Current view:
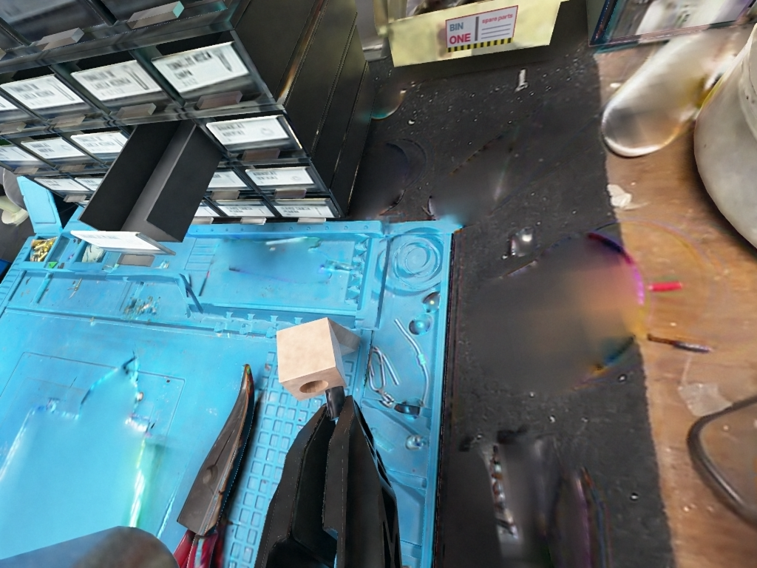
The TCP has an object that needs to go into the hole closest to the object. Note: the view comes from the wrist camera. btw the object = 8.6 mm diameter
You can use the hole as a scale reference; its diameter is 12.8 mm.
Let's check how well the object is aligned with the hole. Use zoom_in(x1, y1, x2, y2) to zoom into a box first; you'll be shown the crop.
zoom_in(280, 350, 390, 460)
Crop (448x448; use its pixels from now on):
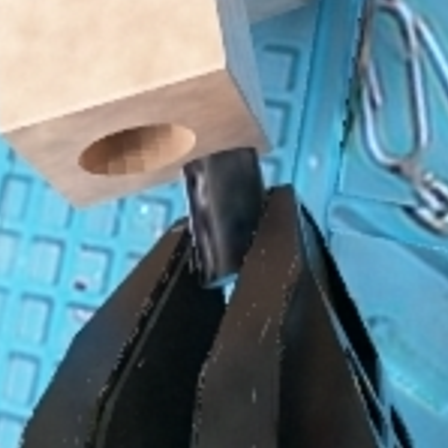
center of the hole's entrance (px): x=137, y=150
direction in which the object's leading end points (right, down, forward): [-0.26, -0.85, 0.46]
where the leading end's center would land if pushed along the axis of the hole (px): x=214, y=133
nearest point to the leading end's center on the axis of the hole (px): x=141, y=177

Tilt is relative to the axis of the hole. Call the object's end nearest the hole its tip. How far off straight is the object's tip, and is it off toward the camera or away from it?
11°, toward the camera

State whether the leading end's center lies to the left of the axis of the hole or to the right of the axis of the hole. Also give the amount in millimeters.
8.6 mm right

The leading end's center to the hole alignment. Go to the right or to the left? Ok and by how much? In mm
8.6 mm left
